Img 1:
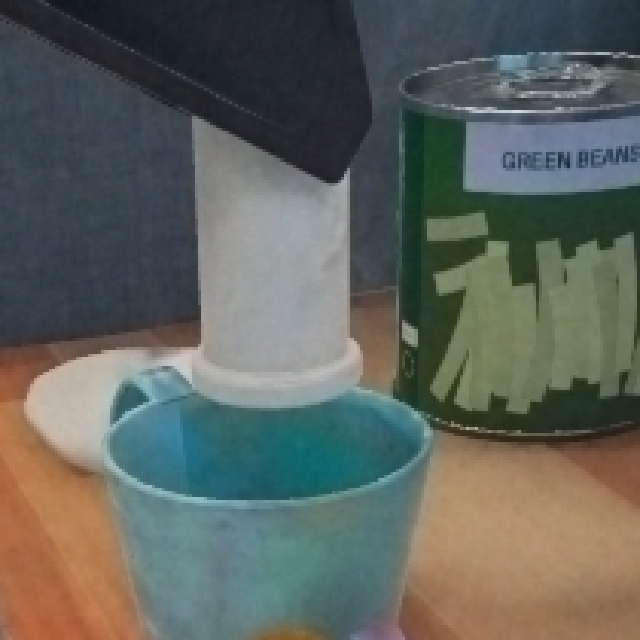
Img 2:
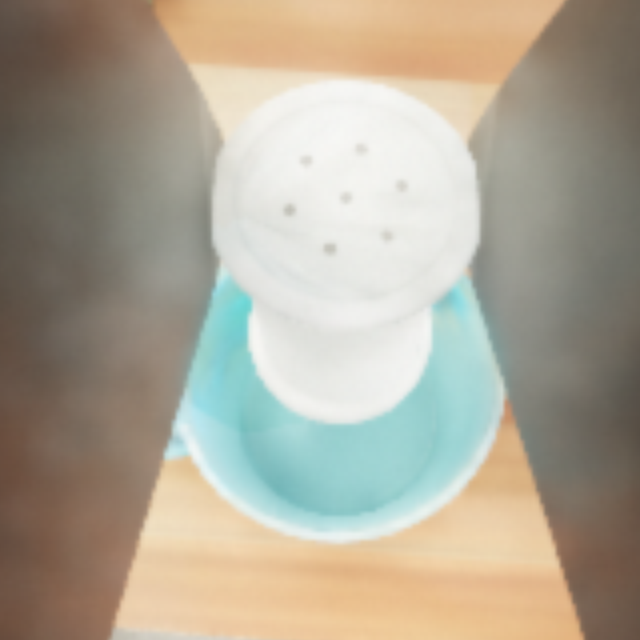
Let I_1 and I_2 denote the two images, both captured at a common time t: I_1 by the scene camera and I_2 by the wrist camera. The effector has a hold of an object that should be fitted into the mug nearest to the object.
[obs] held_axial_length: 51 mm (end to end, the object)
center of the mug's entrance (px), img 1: (264, 436)
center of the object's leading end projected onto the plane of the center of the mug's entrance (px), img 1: (276, 434)
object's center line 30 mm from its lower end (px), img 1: (272, 210)
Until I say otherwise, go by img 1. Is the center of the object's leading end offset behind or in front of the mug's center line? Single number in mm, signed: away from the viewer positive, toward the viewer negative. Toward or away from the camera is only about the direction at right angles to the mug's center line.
+0.8
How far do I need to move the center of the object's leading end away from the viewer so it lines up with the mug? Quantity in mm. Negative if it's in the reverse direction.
-0.8
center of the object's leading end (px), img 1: (276, 379)
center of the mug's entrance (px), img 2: (339, 366)
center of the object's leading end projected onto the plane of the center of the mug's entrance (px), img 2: (340, 353)
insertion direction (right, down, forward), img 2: [-0.01, 0.38, 0.93]
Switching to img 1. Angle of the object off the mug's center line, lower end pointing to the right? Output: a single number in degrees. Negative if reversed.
0
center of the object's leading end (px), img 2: (340, 335)
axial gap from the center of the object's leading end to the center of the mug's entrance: 10.3 mm
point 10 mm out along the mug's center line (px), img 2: (339, 349)
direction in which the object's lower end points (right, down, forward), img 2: [-0.03, 0.36, 0.93]
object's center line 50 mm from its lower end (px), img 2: (346, 199)
